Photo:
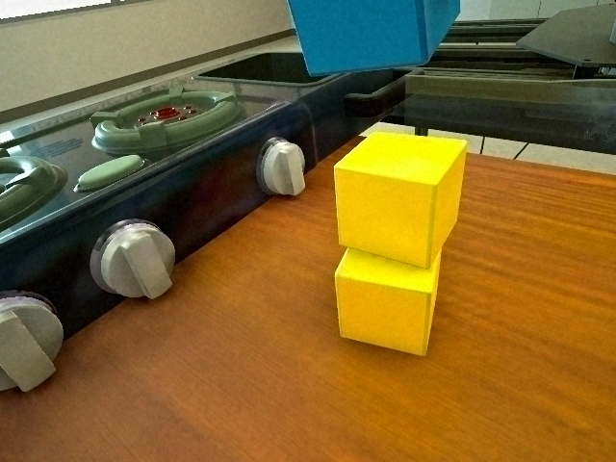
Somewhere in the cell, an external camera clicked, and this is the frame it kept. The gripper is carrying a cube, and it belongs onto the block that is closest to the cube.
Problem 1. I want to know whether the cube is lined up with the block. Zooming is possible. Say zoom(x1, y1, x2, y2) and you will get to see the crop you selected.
zoom(250, 0, 550, 300)
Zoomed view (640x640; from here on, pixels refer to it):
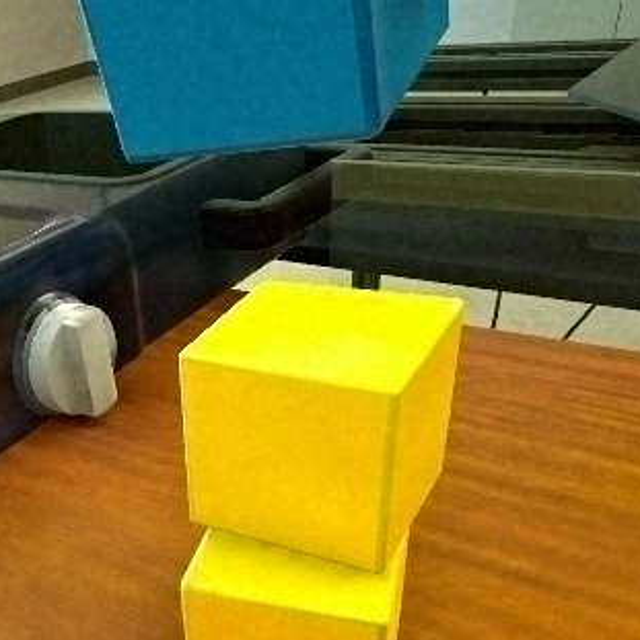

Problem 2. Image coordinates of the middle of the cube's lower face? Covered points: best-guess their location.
(287, 97)

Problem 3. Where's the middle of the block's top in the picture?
(322, 325)

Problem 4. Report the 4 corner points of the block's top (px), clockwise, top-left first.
(171, 354), (262, 277), (467, 296), (403, 391)

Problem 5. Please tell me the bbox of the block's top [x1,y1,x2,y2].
[171, 277, 467, 391]

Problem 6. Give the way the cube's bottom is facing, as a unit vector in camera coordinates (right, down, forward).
[0.30, 0.70, 0.65]

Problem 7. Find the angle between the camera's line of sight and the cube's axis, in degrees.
72

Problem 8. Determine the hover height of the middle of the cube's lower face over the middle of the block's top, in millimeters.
29.2

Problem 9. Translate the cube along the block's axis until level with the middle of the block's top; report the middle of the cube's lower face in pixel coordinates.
(287, 332)

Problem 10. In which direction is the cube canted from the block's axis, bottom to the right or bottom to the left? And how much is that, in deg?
9° right

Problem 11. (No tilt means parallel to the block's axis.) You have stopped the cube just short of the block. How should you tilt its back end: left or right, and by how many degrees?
Right, 9°

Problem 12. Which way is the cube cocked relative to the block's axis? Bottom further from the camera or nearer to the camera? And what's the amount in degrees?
9° further

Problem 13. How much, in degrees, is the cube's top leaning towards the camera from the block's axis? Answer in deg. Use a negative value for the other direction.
9

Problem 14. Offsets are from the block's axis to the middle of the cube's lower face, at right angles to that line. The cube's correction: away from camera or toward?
Away from the camera.

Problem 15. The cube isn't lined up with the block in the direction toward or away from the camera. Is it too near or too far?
Too near
